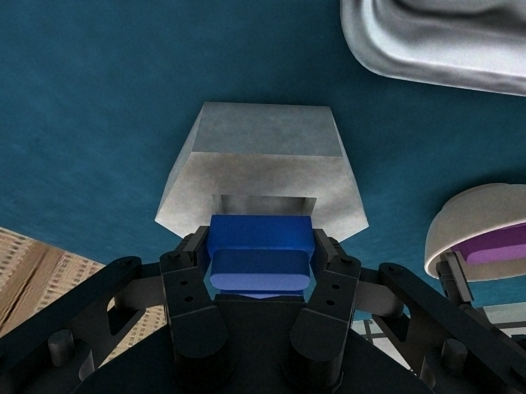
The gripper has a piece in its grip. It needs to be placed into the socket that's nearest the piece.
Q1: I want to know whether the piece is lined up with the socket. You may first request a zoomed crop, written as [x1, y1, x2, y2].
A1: [180, 140, 350, 310]
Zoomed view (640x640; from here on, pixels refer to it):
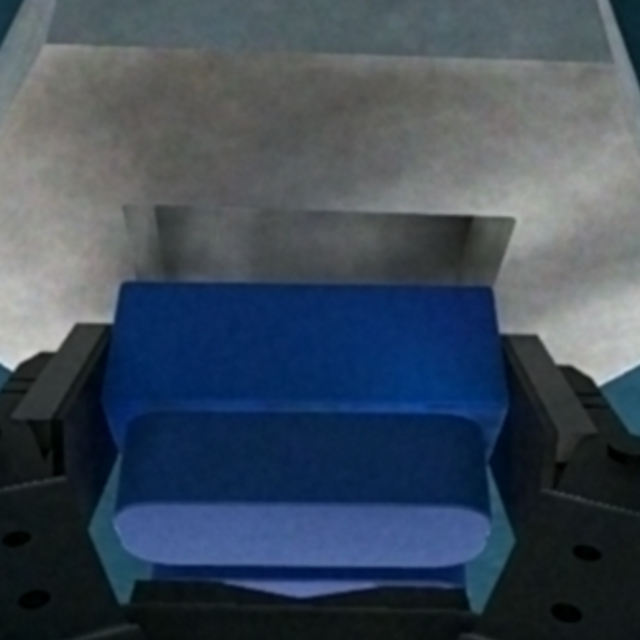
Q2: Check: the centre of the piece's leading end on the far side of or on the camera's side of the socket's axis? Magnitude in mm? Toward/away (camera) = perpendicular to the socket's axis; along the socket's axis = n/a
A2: Far side, 6 mm
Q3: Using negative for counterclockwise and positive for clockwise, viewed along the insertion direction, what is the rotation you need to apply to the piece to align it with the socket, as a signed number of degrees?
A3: +2°
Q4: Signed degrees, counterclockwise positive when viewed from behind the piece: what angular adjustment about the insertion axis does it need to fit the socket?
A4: -2
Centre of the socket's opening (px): [313, 317]
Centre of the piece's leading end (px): [307, 374]
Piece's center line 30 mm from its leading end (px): [303, 533]
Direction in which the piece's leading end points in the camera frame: [0.01, -0.78, 0.63]
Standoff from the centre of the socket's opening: 9 mm
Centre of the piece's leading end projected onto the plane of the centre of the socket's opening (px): [307, 334]
